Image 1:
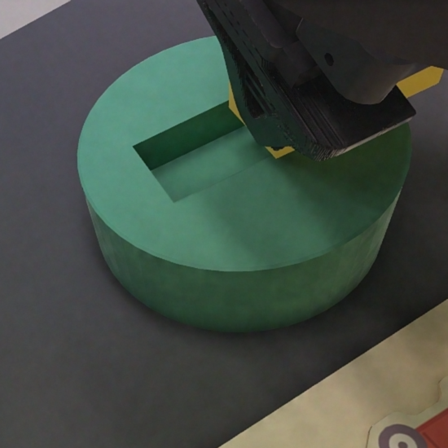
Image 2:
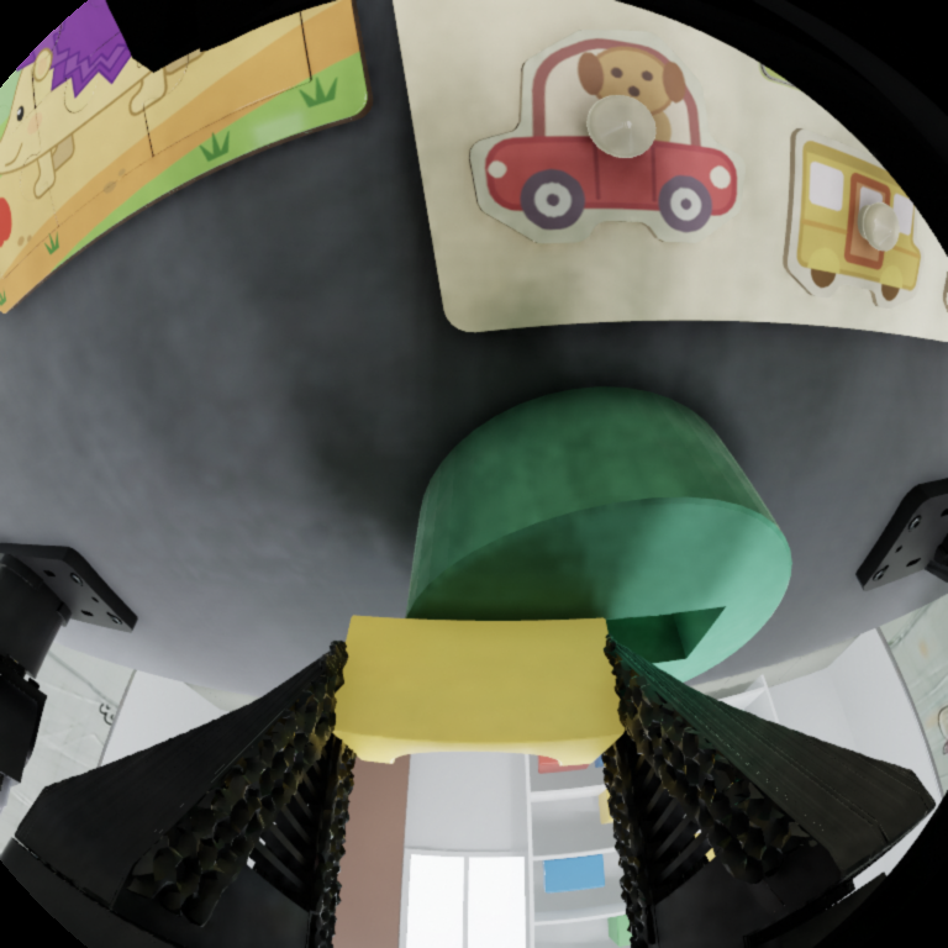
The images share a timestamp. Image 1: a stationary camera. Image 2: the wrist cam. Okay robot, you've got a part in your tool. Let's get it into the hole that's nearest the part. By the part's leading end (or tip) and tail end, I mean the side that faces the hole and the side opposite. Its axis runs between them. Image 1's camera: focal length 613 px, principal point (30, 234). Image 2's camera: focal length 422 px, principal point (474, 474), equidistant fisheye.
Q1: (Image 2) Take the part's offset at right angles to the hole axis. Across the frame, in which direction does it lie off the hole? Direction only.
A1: left
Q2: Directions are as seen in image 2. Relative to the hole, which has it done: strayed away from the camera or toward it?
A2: toward
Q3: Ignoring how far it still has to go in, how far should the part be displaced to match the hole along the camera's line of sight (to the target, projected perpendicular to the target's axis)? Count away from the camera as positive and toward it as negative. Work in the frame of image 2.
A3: +9.4 mm
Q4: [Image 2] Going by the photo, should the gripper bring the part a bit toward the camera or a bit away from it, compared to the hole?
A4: A bit away from the camera, 9.4 mm.
